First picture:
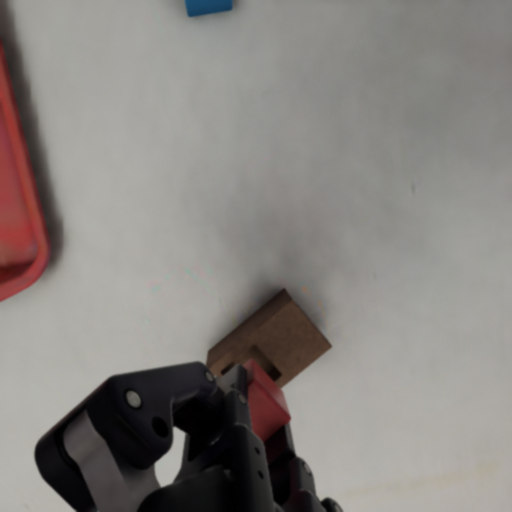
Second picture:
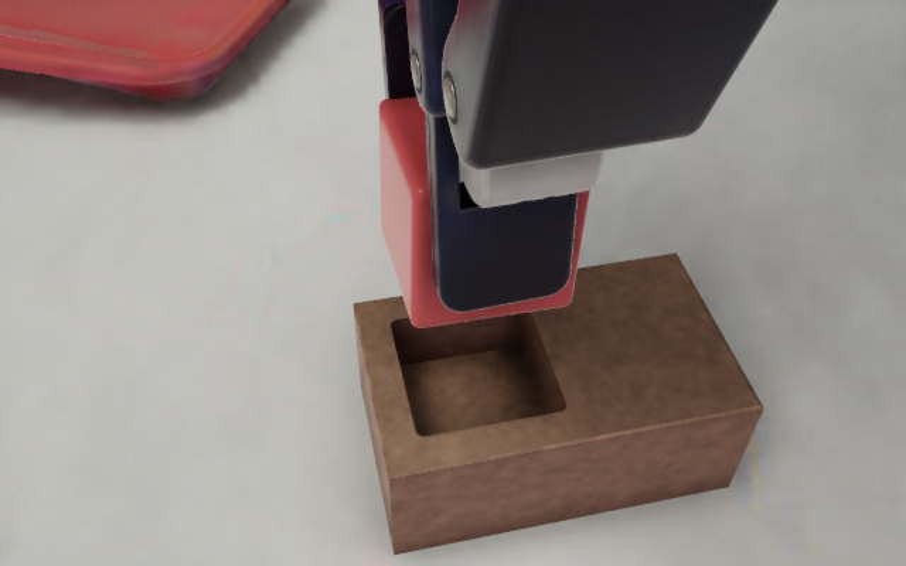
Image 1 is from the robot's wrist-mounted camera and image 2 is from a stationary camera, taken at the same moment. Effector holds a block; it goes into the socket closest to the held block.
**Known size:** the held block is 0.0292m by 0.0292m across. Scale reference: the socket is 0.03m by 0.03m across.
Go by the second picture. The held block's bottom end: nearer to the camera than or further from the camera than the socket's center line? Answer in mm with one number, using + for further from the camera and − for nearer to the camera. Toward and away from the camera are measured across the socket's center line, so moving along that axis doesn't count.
+3.3
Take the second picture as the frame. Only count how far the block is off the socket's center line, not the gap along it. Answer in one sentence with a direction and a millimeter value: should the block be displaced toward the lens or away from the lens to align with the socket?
It should be displaced 3.3 mm toward the lens.
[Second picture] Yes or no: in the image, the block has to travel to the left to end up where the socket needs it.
No
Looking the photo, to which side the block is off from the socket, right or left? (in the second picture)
Left
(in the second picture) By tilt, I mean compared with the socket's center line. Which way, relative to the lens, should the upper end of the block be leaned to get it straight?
Toward the lens
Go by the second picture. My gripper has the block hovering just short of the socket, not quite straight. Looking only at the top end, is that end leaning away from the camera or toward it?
Away from the camera.
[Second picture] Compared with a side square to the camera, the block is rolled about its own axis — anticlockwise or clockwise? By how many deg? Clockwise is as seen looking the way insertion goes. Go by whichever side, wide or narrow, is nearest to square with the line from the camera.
18.0 degrees anticlockwise
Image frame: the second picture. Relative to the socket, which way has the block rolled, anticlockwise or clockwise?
anticlockwise
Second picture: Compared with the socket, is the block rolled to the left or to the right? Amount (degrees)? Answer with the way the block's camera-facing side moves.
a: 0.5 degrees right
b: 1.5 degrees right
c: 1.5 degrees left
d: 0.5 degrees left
b
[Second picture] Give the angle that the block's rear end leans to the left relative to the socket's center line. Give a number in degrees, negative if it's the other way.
-1.1
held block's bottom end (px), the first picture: (249, 390)
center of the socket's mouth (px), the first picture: (251, 373)
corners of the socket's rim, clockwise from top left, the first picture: (219, 372), (254, 343), (282, 374), (248, 402)
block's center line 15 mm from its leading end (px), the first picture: (250, 404)
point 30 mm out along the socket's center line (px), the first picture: (254, 400)
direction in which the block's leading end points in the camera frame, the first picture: [-0.06, -0.06, 1.00]
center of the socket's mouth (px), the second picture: (475, 363)
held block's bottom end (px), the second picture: (472, 267)
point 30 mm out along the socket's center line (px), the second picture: (481, 258)
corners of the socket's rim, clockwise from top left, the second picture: (389, 320), (526, 298), (568, 410), (417, 437)
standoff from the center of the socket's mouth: 24.1 mm
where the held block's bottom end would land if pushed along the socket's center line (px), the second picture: (468, 350)
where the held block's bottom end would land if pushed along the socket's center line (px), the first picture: (247, 370)
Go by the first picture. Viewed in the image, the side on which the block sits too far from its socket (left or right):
Left
